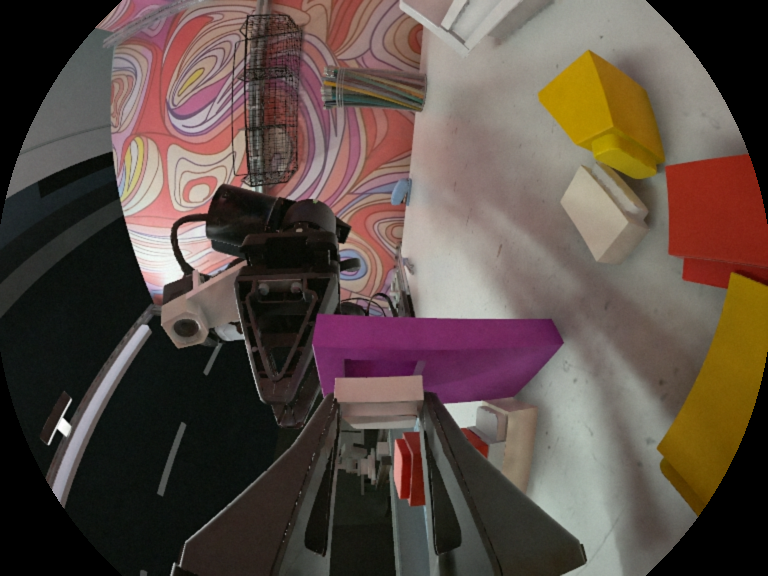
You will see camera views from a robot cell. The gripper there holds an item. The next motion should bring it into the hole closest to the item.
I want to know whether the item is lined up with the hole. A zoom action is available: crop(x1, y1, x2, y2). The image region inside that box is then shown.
crop(280, 310, 440, 470)
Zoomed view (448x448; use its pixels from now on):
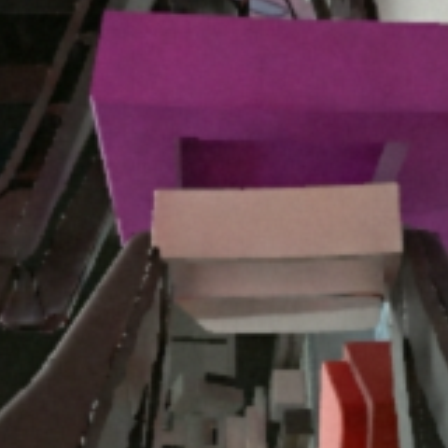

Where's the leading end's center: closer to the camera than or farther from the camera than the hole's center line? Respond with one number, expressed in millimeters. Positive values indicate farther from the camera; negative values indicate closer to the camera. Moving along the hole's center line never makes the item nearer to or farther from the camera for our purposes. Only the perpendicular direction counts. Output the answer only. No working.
-3

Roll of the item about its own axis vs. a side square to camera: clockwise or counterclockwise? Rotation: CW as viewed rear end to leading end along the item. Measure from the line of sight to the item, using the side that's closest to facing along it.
Counterclockwise

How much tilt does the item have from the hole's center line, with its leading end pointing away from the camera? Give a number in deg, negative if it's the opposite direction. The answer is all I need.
-8

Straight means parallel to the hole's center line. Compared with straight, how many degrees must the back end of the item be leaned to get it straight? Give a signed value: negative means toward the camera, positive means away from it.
-8°

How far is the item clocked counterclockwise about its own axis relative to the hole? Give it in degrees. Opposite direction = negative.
10

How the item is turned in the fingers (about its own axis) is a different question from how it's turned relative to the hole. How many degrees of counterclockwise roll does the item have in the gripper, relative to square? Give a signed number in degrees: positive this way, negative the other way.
6

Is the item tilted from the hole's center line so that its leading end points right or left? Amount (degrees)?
1° right

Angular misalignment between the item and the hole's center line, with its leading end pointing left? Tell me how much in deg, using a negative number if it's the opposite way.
-1
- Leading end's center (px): [284, 224]
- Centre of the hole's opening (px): [284, 196]
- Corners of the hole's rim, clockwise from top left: [173, 137], [411, 142], [370, 239], [180, 237]
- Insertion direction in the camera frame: [-0.03, -0.68, 0.74]
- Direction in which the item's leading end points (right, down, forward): [-0.01, -0.77, 0.64]
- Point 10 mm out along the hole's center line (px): [286, 255]
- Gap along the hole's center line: 6 mm
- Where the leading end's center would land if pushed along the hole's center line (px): [283, 188]
